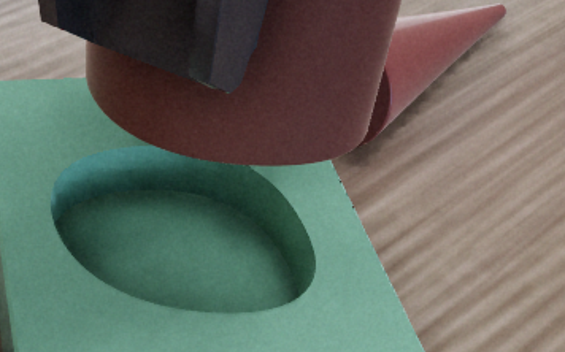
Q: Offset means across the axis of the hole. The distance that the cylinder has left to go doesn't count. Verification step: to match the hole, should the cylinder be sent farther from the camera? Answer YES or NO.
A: NO
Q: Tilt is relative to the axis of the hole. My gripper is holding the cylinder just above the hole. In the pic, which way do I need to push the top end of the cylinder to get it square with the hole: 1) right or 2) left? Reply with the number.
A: 1
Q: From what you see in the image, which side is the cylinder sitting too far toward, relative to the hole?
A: The right
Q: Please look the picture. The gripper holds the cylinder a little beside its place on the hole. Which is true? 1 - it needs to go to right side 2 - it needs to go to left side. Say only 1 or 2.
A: 2
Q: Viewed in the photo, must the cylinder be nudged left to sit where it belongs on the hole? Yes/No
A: Yes
